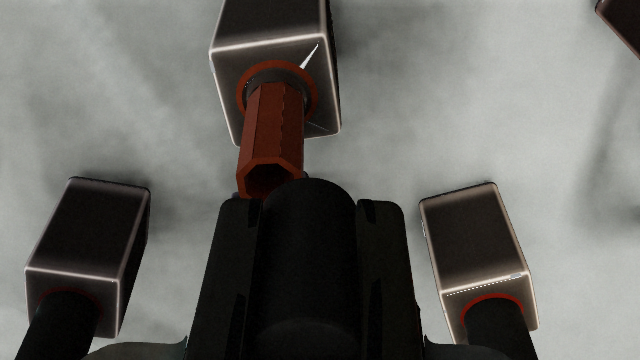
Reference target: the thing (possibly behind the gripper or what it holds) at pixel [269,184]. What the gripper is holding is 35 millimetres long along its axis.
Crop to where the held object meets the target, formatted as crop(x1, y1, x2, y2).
crop(90, 0, 450, 360)
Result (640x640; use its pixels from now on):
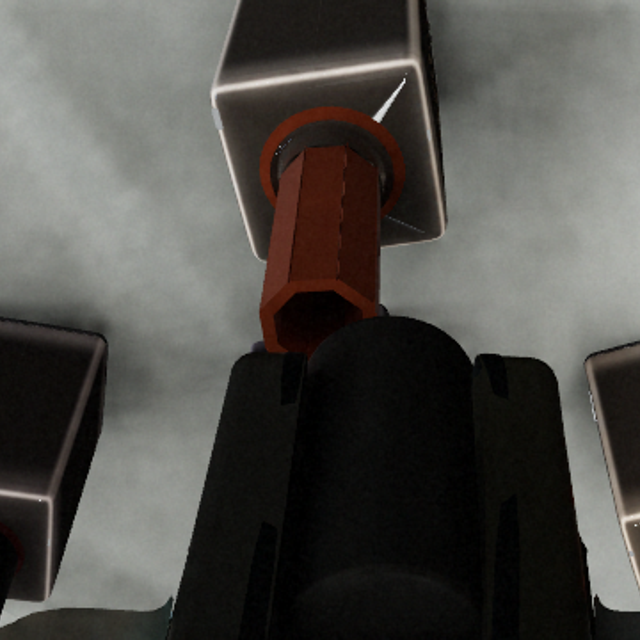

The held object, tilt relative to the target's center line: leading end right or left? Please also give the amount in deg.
Right, 0.6°

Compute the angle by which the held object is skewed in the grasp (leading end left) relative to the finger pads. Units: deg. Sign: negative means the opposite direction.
0.8

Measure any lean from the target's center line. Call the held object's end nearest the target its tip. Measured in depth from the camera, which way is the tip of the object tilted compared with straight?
Away from the camera
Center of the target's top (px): (319, 327)
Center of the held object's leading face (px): (389, 390)
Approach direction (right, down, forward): [-0.01, -0.59, 0.80]
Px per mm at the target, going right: 9.7
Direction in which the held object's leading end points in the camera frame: [-0.01, -0.49, 0.87]
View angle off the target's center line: 37.0°
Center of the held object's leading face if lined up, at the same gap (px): (314, 390)
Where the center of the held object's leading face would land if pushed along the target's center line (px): (389, 327)
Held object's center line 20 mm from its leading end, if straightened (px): (389, 547)
